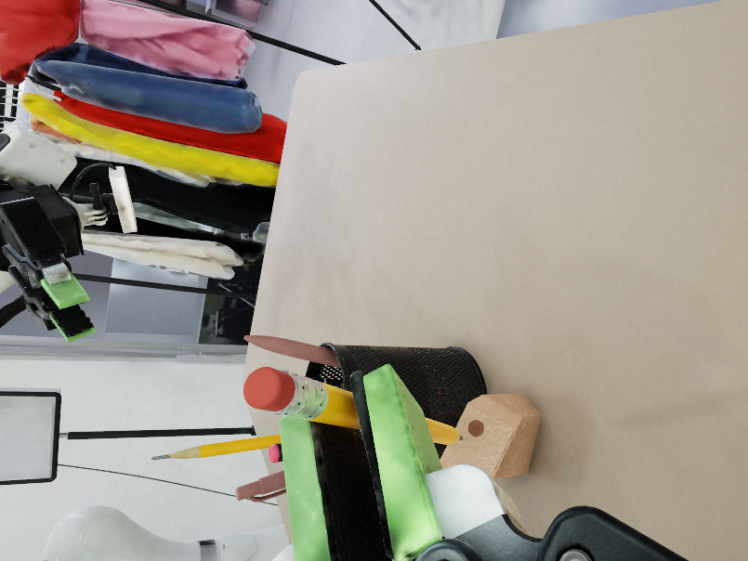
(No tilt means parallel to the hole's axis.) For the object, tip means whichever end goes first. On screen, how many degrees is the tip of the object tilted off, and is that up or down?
12°, down
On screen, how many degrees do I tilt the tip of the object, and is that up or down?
12°, up
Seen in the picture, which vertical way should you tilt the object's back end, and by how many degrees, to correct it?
Down, 12°
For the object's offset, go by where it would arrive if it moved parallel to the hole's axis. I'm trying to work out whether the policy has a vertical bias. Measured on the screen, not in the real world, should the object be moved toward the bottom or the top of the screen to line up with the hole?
Top
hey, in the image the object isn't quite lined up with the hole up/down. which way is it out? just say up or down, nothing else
down
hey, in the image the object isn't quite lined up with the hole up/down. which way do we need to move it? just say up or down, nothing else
up
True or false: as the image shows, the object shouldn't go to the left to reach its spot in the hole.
True
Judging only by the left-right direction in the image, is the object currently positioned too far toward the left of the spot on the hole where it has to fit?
Yes
